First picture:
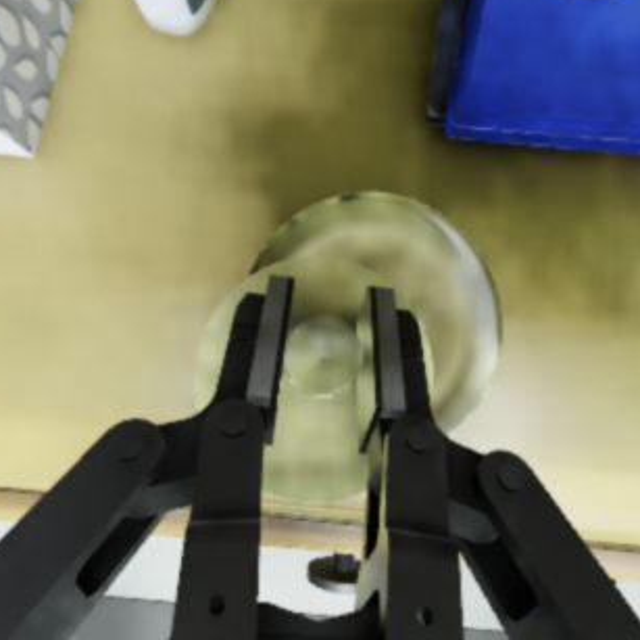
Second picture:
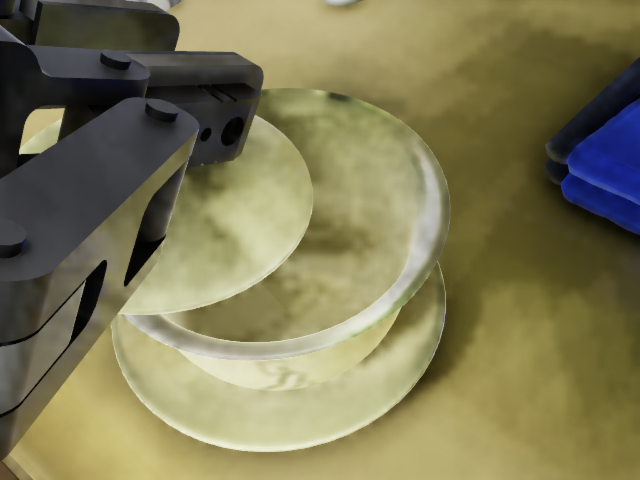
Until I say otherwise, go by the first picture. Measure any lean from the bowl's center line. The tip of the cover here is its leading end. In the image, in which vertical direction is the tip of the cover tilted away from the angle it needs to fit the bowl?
Down
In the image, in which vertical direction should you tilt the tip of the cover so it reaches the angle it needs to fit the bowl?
Up
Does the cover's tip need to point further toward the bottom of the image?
No
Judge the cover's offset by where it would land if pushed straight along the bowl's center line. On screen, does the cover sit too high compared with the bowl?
No
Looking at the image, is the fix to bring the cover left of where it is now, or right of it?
The fix is to bring it right.
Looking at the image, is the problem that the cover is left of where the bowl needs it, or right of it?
It's left of it.
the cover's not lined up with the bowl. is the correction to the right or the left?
to the right
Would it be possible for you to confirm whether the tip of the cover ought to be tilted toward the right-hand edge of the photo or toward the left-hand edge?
It ought to be tilted toward the right-hand edge.
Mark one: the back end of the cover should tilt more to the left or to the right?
left
